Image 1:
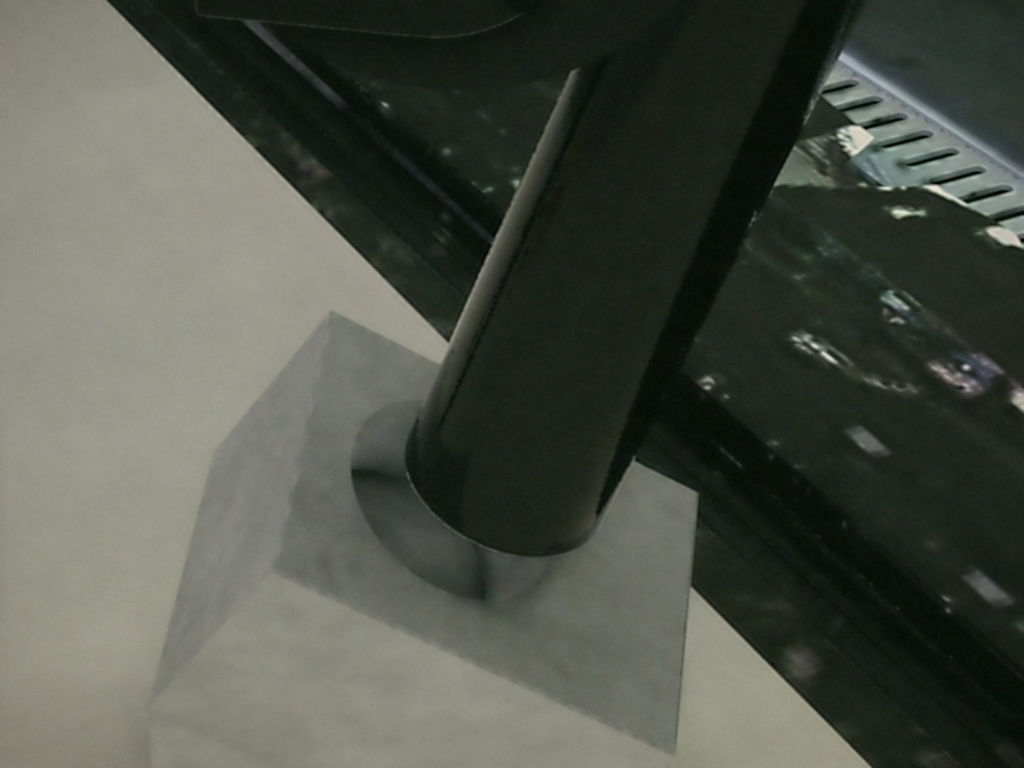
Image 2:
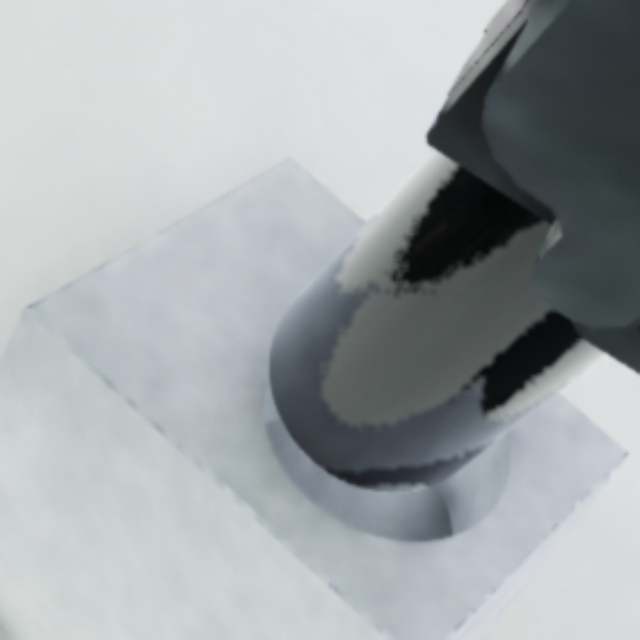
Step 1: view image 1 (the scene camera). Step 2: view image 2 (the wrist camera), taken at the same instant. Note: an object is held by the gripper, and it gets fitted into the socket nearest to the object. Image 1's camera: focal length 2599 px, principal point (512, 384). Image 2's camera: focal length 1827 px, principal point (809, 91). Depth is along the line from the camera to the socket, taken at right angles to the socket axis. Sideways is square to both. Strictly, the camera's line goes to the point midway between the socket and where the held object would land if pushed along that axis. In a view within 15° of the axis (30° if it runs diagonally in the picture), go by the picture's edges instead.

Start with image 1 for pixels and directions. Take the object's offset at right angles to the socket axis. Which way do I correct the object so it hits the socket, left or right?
left

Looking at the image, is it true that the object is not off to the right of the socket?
No

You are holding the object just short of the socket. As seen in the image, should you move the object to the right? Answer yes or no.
No

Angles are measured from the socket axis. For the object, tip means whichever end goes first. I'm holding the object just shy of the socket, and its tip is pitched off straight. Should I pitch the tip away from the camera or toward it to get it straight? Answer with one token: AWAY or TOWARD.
AWAY

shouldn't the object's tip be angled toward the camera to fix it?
no

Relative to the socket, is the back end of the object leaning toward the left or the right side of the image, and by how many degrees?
Toward the left side, 15 degrees
